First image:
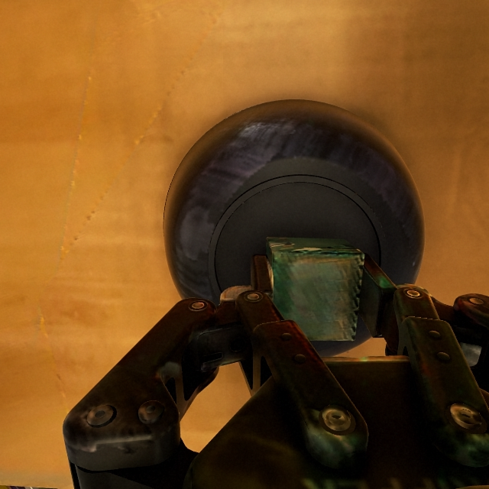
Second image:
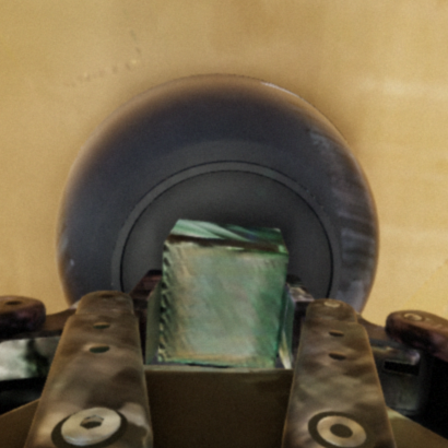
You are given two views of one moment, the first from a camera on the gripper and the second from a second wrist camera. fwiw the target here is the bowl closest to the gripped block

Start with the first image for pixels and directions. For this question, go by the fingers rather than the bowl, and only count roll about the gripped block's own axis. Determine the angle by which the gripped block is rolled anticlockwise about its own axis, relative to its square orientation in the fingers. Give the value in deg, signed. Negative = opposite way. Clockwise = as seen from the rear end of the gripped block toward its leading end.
-2
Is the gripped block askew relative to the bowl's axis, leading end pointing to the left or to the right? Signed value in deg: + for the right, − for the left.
-5
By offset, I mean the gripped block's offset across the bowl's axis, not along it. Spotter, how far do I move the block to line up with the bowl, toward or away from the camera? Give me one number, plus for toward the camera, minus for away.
+4 mm
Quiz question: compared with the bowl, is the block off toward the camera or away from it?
Away from it
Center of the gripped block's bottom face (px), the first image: [302, 276]
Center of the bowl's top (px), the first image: [293, 264]
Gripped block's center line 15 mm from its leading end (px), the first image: [308, 288]
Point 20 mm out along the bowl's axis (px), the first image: [296, 278]
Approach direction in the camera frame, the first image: [0.06, -0.28, 0.96]
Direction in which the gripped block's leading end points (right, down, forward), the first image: [-0.02, -0.26, 0.97]
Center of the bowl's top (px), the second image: [233, 274]
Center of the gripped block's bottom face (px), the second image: [225, 275]
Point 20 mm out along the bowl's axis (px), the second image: [237, 292]
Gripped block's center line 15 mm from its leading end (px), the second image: [224, 290]
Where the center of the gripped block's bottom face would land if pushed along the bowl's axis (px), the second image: [224, 267]
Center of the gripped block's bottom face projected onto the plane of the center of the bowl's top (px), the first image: [301, 269]
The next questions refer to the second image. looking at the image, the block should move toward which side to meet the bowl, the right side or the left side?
the right side
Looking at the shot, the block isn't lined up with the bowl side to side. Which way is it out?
Left
